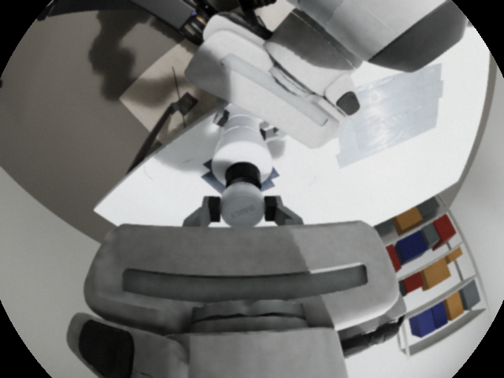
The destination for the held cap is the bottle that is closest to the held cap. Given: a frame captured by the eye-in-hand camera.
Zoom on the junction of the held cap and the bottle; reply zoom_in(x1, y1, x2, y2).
zoom_in(200, 140, 300, 240)
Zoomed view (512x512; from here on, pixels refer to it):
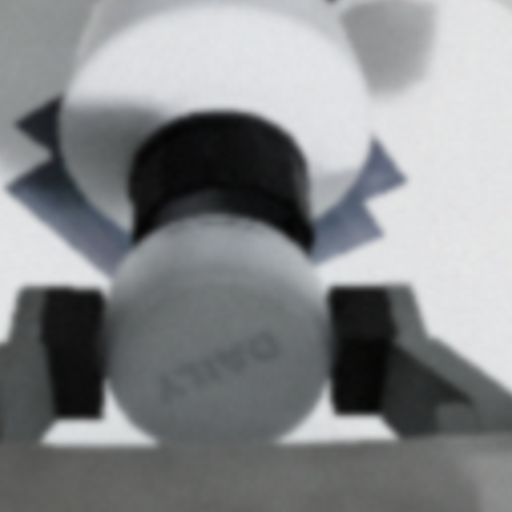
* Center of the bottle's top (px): (222, 249)
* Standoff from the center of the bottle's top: 12.4 mm
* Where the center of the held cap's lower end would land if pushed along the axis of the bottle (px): (213, 265)

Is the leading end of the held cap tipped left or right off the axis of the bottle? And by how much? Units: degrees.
0.0°
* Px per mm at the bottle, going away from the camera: 3.6
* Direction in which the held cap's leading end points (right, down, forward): [-0.06, -0.42, 0.91]
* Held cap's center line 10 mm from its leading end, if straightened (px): (218, 361)
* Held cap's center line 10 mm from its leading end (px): (217, 344)

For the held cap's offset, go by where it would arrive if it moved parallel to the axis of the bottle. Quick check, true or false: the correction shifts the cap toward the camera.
True

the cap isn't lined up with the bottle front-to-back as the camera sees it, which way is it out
back, away from the camera

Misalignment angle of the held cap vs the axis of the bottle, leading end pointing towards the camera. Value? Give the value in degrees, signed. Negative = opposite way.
-23.2

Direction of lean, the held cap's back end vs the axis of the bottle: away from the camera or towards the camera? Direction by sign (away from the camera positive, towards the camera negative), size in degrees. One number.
-23.2
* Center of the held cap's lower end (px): (216, 316)
